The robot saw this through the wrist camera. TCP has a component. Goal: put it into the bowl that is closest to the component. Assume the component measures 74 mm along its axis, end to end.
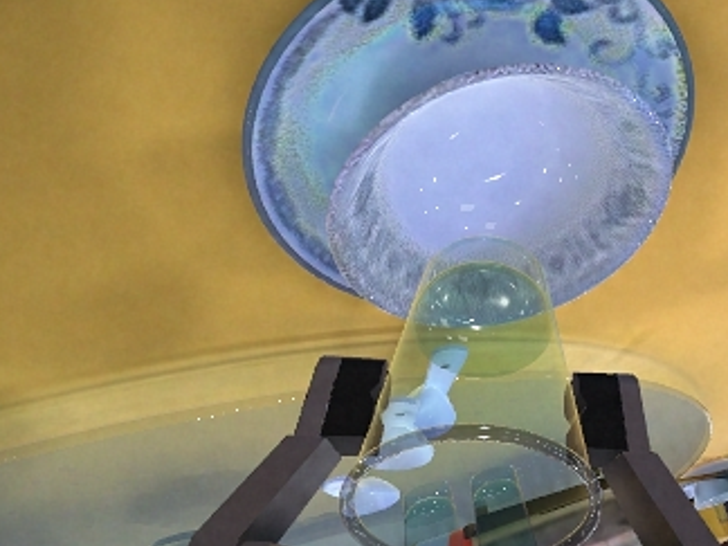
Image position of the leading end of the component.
(485, 283)
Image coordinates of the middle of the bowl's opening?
(514, 229)
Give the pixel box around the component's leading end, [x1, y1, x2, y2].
[426, 233, 543, 327]
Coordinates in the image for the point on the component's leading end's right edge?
(542, 271)
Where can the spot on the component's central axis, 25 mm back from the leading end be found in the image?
(482, 336)
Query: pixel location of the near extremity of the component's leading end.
(471, 233)
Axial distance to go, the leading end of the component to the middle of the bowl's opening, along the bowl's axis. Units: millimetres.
7.1 mm
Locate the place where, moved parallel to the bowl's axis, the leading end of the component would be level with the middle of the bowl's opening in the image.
(480, 267)
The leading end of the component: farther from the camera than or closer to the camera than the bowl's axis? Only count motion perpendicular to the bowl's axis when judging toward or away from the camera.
Farther
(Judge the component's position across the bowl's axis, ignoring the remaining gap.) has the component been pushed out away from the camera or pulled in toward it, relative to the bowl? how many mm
pushed out away from the camera, 13.5 mm
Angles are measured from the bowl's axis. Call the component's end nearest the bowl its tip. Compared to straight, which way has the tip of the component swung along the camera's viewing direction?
Away from the camera
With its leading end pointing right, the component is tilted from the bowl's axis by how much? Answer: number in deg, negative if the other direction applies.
10.1
